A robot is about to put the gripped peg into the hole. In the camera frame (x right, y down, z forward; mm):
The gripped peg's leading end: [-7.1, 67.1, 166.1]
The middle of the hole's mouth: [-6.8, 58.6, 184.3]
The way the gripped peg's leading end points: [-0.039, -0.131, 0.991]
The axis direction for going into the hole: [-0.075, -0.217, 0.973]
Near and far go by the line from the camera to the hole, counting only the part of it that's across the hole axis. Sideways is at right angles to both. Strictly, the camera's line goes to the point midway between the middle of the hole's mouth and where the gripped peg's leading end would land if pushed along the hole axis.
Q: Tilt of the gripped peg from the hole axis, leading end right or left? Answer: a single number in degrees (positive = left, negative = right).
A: -2

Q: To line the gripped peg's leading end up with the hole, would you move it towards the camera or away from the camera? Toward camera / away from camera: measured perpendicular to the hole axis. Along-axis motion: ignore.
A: Towards

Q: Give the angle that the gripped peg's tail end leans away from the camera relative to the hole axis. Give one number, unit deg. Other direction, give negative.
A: -5

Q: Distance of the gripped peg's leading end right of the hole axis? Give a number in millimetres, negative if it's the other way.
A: -2.1
